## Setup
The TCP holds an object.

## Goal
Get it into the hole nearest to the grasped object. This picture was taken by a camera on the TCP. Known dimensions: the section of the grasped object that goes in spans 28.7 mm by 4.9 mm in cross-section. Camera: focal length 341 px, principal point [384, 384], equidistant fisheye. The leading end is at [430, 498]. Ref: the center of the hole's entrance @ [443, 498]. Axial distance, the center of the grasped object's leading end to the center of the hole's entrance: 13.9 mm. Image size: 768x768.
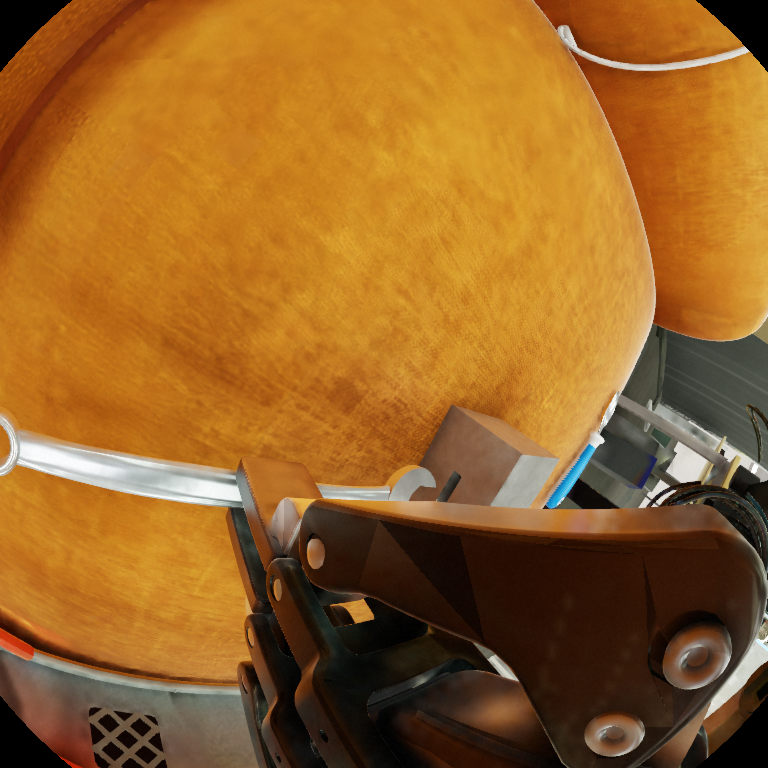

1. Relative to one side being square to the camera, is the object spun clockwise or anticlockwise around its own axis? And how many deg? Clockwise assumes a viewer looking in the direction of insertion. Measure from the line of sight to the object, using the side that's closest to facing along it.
clockwise, 18°
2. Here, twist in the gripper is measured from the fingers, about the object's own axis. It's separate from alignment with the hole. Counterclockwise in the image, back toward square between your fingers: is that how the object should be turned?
No
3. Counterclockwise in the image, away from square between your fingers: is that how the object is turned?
Yes
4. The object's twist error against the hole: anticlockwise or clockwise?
The twist error is anticlockwise.
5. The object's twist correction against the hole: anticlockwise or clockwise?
The twist correction is clockwise.
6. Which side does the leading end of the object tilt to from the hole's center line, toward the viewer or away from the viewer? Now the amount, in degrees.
0°
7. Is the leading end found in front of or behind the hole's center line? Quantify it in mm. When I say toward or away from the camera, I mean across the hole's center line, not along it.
in front, 4.0 mm
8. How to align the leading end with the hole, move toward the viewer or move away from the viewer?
away
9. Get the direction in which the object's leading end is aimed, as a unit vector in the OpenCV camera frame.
[0.75, 0.23, 0.62]
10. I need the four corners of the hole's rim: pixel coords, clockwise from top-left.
[454, 470], [462, 476], [432, 524], [425, 517]
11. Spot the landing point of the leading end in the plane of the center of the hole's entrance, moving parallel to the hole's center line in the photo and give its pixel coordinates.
[449, 498]
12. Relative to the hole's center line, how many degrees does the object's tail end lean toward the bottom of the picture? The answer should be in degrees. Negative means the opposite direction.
-1
